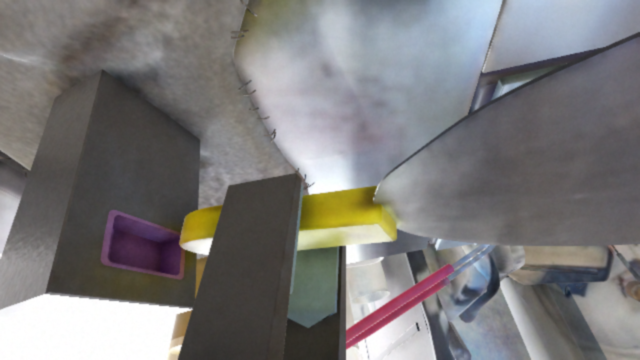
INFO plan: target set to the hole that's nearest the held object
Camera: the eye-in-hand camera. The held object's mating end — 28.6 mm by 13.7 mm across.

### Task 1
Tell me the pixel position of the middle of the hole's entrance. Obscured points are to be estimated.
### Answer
[149, 247]
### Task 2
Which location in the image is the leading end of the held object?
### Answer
[191, 237]
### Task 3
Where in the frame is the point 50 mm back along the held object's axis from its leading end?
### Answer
[282, 226]
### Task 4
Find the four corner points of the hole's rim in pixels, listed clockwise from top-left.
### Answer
[114, 213], [182, 236], [179, 276], [106, 261]
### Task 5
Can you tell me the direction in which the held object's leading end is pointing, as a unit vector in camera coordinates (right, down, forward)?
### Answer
[-0.91, 0.15, 0.38]
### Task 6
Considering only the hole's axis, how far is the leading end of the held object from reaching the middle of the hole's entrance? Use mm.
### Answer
1.5 mm
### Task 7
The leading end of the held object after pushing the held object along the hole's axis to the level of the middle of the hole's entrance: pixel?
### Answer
[188, 238]
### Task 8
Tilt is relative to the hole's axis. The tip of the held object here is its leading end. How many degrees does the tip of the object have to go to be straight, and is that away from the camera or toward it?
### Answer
6°, toward the camera
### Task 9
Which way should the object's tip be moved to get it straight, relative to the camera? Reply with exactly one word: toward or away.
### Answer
toward
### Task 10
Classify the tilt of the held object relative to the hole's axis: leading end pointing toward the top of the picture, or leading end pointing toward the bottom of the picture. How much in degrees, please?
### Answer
Up, 10°
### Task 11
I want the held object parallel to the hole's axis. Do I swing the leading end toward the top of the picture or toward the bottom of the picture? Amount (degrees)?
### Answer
Down, 10°
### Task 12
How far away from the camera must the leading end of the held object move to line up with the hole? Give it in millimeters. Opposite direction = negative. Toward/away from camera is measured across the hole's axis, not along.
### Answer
-22.9
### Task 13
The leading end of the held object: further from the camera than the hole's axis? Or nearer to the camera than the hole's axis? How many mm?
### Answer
Further, 22.9 mm
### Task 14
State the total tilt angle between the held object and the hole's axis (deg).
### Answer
11°
